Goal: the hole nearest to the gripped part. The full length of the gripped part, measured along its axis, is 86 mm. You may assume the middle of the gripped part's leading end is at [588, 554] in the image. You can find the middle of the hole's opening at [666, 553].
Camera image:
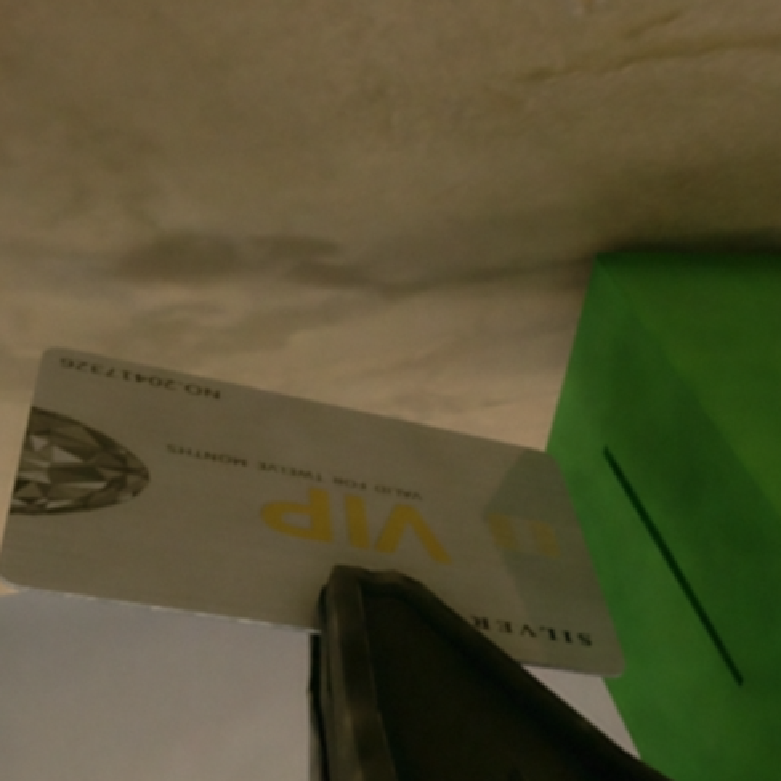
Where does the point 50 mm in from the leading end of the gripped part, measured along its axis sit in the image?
[277, 497]

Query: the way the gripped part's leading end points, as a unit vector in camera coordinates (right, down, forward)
[0.94, 0.15, 0.30]

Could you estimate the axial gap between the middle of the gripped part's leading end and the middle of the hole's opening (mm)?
11 mm

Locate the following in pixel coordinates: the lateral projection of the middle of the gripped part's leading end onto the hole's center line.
[602, 557]

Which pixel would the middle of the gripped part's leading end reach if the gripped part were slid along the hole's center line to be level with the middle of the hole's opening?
[649, 550]

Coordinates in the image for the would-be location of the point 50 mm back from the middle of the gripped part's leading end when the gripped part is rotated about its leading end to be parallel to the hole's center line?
[273, 574]

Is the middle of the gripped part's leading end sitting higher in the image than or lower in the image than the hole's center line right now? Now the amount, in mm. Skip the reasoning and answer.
higher, 1 mm

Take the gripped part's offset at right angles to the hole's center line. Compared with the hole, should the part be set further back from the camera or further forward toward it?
Further forward

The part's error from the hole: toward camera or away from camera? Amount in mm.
Away from camera, 5 mm.

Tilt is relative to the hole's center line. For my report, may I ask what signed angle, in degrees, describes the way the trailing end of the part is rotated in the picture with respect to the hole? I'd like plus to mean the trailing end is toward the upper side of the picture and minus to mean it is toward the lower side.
+13°

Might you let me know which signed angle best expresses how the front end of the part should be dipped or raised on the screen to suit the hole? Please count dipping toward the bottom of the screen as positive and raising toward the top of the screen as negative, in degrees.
-13°

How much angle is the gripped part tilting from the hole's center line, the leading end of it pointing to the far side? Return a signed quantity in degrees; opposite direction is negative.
1
